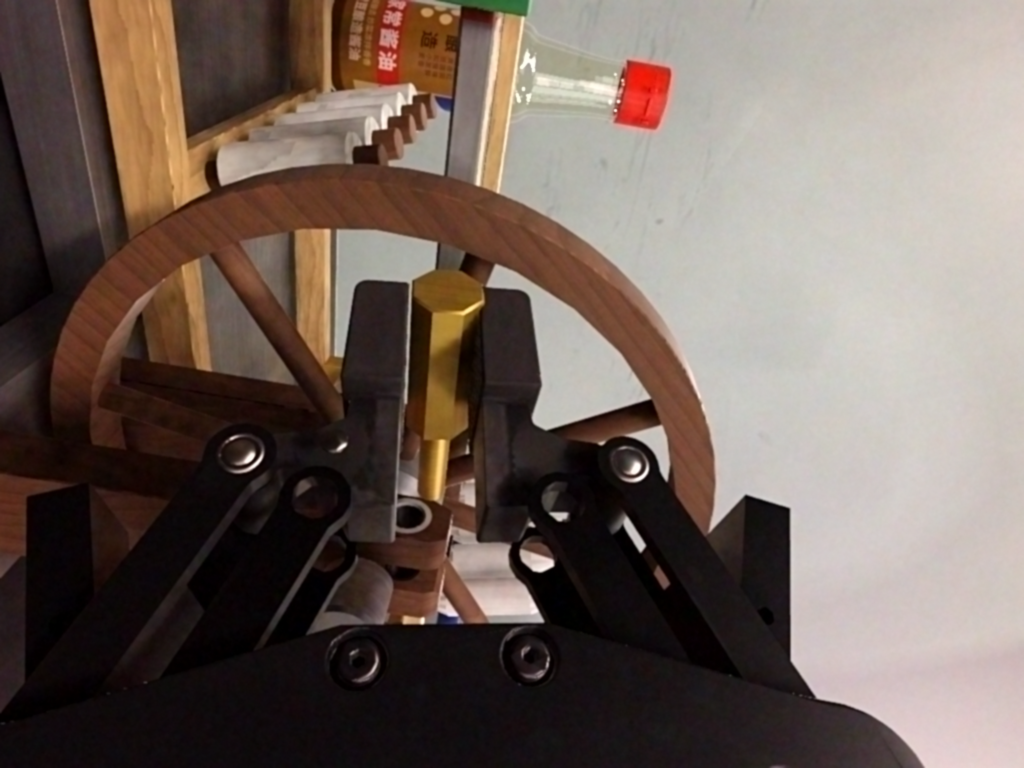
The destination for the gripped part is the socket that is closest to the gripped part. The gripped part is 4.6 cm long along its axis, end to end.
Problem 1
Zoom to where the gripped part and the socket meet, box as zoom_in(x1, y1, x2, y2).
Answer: zoom_in(310, 310, 560, 560)
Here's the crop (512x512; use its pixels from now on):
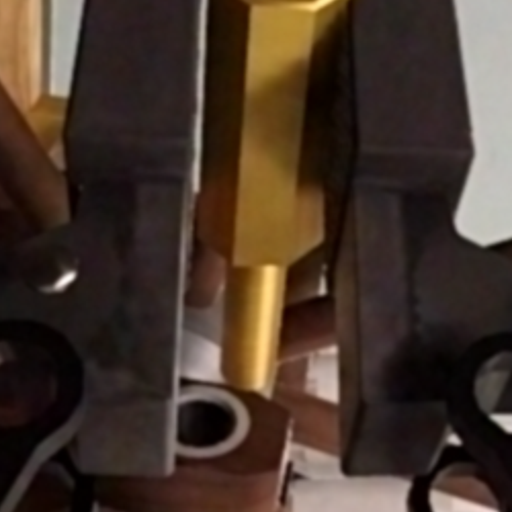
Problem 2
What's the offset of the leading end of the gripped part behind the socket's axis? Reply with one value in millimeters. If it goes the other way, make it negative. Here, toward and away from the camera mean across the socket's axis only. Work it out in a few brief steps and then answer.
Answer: Leading end at (246, 373), socket at (199, 421)
Gap along the axis ≈ 4.4 mm
Pushed straight in, it lands at (243, 409)
Its miss has a component of 13.8 px away from the viewer
Scale that way ≈ 7.78 px/mm
Offset = 13.8 / 7.78 = 1.8 mm
Final answer: 1.8
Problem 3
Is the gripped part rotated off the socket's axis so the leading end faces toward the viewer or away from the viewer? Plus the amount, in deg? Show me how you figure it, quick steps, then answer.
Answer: If it were straight, the gripped part would be seen about 47° from end-on
It's seen about 37° from end-on
Its rear end leans 47 - 37 = 10° toward the viewer, so its leading end points away from the viewer
Final answer: away, 10°
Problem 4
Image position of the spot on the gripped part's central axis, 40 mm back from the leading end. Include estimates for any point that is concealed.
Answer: (276, 27)
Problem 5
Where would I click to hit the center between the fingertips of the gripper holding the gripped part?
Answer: (267, 25)
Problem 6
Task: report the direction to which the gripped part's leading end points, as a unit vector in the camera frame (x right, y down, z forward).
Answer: [-0.14, 0.72, 0.68]
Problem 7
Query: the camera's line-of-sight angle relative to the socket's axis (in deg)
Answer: 45°
